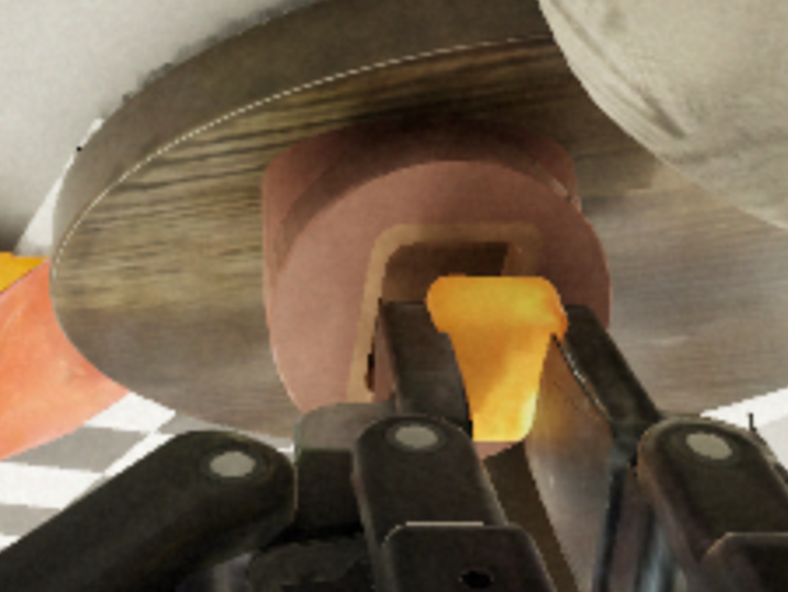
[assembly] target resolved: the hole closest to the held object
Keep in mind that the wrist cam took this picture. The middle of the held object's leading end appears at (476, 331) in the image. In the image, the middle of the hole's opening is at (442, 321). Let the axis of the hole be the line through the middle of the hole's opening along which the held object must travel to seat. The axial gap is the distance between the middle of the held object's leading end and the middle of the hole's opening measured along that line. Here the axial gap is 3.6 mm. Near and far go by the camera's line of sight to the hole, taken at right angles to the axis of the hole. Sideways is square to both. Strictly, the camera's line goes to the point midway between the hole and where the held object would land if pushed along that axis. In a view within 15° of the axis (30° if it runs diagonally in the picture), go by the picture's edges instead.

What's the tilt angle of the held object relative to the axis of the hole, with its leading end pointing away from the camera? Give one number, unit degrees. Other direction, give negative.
-8

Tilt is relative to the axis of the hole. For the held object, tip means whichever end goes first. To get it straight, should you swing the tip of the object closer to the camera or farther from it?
farther

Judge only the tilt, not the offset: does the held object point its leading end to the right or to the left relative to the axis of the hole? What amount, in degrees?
Right, 9°

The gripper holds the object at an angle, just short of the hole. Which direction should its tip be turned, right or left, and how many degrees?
Left, 9 degrees

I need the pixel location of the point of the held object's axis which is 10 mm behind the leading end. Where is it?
(486, 380)

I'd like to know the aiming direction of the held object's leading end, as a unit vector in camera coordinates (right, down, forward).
[0.02, -0.56, 0.83]

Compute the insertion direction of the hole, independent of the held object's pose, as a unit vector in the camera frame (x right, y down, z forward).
[-0.06, -0.39, 0.92]

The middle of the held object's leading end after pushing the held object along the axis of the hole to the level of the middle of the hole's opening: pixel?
(470, 319)
